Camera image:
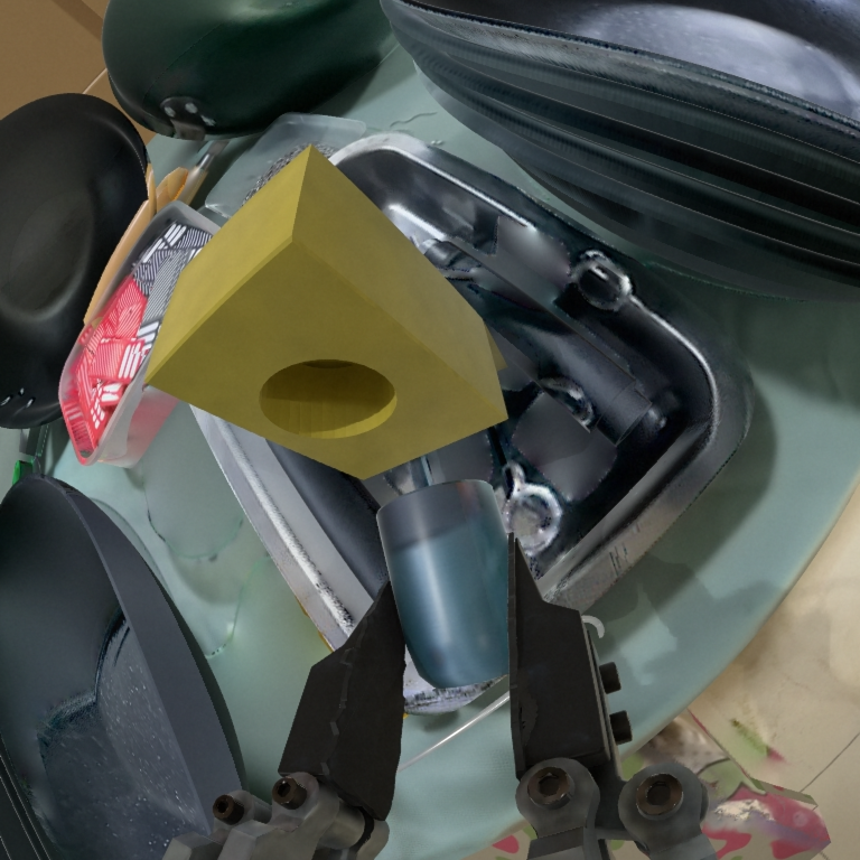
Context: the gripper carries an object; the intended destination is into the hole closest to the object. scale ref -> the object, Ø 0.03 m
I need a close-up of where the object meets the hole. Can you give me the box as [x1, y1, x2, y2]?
[130, 330, 660, 860]
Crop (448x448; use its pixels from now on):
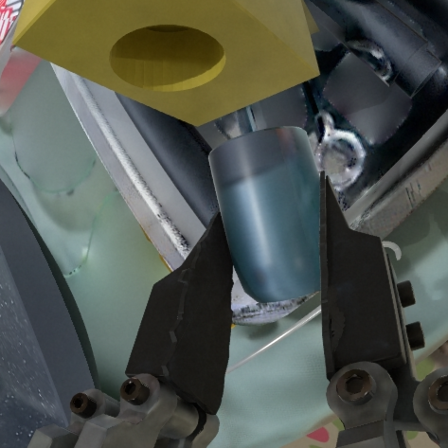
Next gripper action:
Swing the object's back end 7 degrees left and 5 degrees toward the camera, pivoting on its leading end. Shift the object 24.9 mm left and 11.3 mm toward the camera. Then push it straight in.
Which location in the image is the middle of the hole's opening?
(167, 62)
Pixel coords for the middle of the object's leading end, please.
(257, 144)
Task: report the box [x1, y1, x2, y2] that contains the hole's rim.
[108, 24, 225, 91]
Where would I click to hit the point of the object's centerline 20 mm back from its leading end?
(274, 209)
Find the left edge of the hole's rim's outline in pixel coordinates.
(110, 66)
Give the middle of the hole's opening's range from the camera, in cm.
11.2 cm
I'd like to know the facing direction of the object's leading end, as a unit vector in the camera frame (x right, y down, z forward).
[-0.24, -0.88, 0.41]
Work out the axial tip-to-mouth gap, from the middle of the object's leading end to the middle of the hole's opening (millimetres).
24.0 mm
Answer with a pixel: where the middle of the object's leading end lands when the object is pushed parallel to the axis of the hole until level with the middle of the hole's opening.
(248, 76)
